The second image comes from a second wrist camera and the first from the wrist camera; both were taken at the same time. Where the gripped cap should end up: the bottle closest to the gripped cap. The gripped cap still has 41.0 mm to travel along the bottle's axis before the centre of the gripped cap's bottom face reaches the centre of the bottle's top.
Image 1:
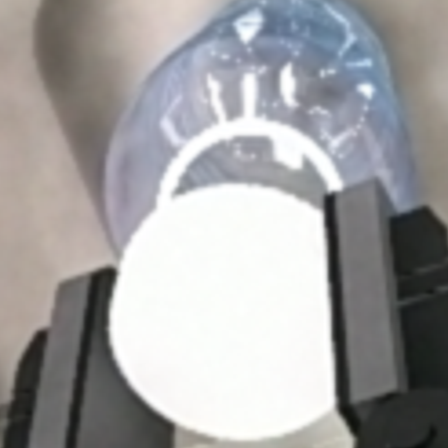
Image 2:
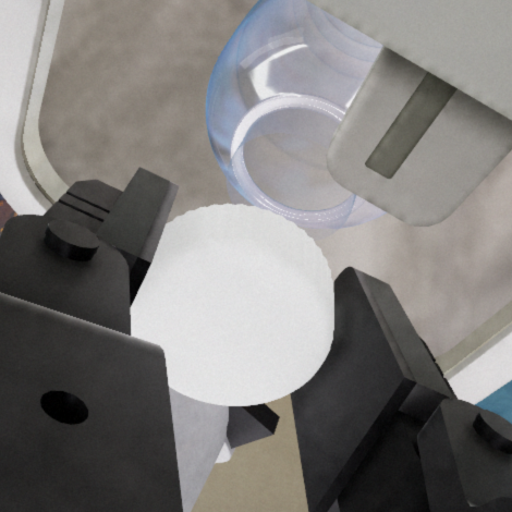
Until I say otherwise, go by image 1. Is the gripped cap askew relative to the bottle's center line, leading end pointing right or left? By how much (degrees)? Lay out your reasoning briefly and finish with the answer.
Leading end at (242, 293)
10 mm back along its center line: (234, 338)
If it were straight, that would be at (236, 316)
The difference has a component of 2.2 px left
At about 8.29 px/mm, that's 2.2 / 8.29 = 0.3 mm
Its rear end leans asin(0.3 / 10) = 2° that way, so its leading end points right
Answer: Right, 2°

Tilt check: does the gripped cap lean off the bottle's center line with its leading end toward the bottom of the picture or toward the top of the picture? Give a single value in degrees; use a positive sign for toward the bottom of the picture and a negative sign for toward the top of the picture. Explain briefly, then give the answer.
Leading end at (242, 293)
10 mm back along its center line: (234, 338)
If it were straight, that would be at (236, 316)
The difference has a component of 22.5 px toward the bottom of the picture
At about 7.98 px/mm, that's 22.5 / 7.98 = 2.8 mm
Its rear end leans asin(2.8 / 10) = 16° that way, so its leading end points toward the top of the picture
Answer: -16
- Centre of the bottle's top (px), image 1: (251, 215)
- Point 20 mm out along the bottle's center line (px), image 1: (241, 247)
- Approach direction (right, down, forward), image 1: [0.02, -0.18, 0.98]
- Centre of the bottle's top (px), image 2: (300, 164)
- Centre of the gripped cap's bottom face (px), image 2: (234, 291)
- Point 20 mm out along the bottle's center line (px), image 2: (273, 222)
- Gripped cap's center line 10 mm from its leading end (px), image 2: (227, 328)
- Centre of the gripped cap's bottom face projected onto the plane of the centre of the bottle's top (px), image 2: (297, 156)
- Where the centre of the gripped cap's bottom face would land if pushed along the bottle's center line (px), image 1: (263, 220)

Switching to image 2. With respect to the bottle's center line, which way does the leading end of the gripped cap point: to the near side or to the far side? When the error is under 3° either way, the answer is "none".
Far side

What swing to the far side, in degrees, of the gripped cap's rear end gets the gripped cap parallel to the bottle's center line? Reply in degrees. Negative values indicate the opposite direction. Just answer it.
14
